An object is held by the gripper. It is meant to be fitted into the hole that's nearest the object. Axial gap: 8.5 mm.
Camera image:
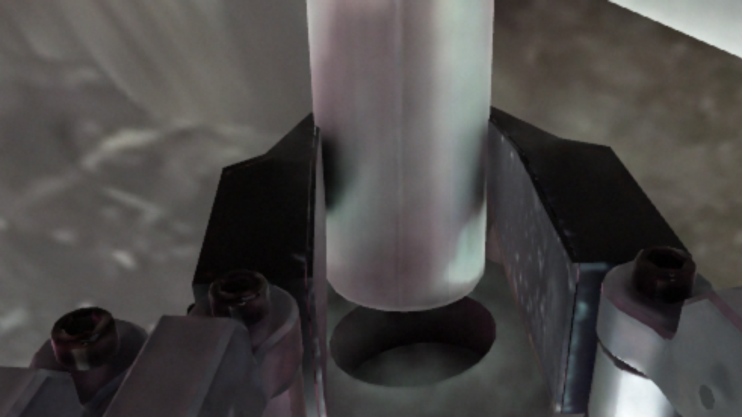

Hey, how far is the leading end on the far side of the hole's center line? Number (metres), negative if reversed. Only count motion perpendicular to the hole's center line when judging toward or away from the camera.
+0.0064
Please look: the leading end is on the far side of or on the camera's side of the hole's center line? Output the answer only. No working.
far side
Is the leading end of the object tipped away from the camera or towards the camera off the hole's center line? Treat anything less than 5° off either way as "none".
none
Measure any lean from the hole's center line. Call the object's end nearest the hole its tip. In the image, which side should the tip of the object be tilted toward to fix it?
Right
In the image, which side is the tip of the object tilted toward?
Left
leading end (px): (403,271)
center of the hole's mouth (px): (411,333)
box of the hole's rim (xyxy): [329, 288, 496, 387]
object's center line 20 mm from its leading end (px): (402,163)
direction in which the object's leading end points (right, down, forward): [0.04, 0.91, 0.42]
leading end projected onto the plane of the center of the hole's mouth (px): (409,312)
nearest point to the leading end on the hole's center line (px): (405,290)
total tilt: 7°
